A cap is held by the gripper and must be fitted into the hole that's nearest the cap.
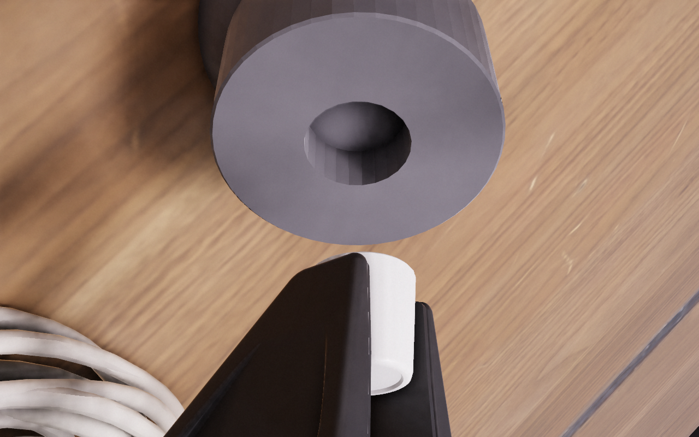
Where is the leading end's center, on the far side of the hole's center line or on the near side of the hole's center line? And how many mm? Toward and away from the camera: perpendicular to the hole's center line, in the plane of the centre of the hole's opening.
2 mm to the far side
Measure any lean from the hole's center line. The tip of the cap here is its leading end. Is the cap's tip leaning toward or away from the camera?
It's leaning toward the camera.
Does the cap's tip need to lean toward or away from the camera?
It needs to lean away from the camera.
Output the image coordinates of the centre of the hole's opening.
[357, 145]
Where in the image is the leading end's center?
[361, 277]
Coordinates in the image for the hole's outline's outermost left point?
[303, 146]
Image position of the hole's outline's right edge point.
[411, 144]
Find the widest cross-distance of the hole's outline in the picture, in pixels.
108
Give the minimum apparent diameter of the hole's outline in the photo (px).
84
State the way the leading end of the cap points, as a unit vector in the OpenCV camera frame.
[-0.01, -0.84, 0.54]
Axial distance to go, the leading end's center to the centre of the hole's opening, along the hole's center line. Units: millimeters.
31 mm
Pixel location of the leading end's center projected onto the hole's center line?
[360, 270]
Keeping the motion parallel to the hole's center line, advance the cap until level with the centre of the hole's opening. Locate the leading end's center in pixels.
[358, 152]
